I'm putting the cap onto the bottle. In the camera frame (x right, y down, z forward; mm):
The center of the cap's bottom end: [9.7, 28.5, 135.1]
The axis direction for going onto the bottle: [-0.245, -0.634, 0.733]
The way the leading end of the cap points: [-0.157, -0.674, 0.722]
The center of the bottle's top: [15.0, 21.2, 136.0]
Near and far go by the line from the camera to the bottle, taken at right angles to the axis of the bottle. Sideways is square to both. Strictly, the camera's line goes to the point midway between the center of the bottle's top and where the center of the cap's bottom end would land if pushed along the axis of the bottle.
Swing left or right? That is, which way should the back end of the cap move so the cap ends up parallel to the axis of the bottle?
right

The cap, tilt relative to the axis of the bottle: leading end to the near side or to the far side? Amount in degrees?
1° to the near side

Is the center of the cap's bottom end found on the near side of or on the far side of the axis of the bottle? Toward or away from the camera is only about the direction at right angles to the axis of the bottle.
far side

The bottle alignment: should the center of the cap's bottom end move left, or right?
right
